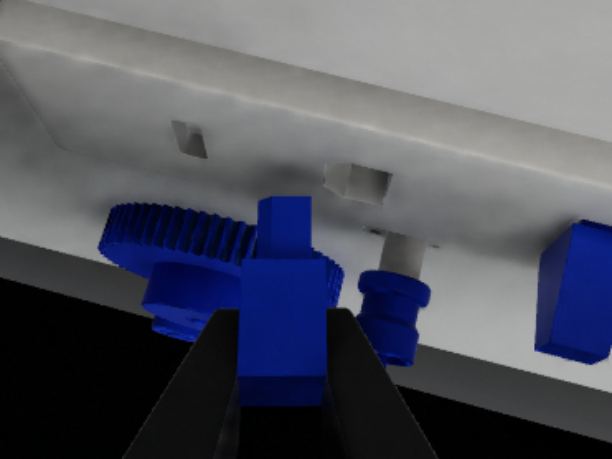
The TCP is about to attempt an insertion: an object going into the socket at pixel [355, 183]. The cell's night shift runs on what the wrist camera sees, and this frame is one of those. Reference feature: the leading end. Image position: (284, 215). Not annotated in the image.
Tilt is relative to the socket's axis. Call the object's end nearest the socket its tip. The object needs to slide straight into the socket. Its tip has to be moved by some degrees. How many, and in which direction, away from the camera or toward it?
7 degrees, toward the camera.
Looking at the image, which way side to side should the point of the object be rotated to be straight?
Right
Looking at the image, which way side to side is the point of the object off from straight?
Left
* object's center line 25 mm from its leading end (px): (281, 382)
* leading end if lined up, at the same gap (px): (343, 230)
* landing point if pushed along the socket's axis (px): (296, 169)
